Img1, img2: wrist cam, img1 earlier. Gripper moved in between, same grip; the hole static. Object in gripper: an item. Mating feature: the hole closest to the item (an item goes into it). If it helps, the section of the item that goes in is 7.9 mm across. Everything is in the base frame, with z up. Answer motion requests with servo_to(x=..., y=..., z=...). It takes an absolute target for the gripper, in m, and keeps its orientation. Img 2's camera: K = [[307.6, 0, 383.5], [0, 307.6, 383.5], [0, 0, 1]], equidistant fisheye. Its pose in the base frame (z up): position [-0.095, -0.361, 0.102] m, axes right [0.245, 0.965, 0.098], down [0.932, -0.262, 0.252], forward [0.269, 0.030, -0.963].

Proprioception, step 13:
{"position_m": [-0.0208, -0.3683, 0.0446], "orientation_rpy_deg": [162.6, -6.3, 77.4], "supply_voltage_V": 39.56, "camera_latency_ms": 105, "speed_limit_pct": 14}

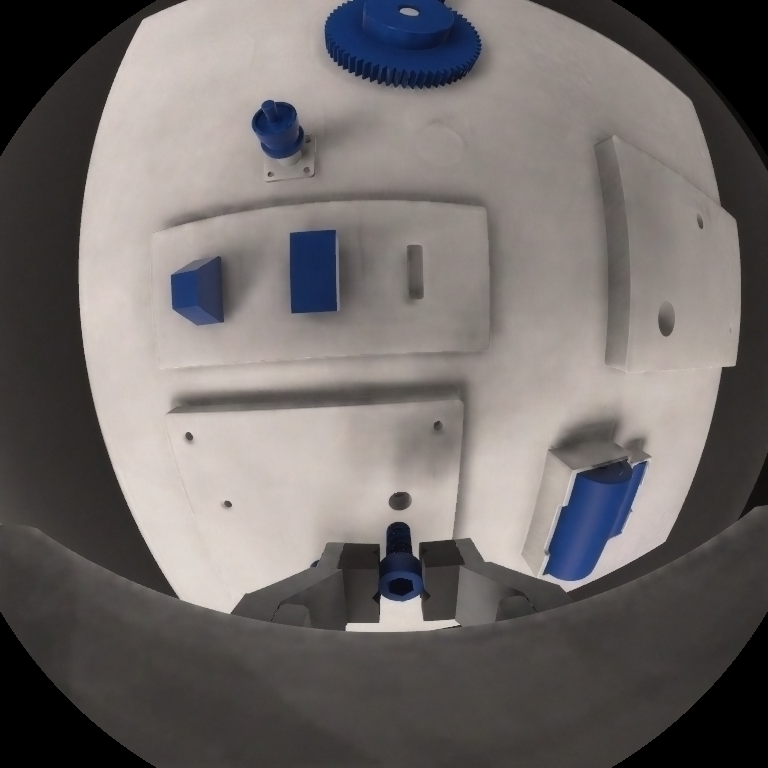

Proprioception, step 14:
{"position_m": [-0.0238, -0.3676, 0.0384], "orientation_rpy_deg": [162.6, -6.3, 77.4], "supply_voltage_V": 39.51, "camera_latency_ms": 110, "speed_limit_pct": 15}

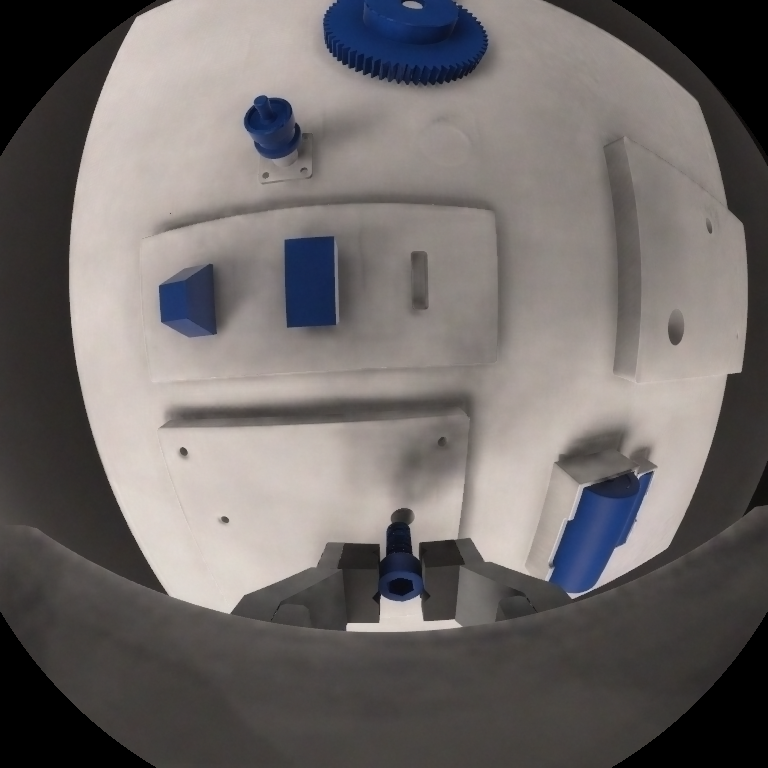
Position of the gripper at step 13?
[-0.0208, -0.3683, 0.0446]

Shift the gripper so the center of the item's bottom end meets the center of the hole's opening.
servo_to(x=-0.0209, y=-0.3652, z=0.0292)
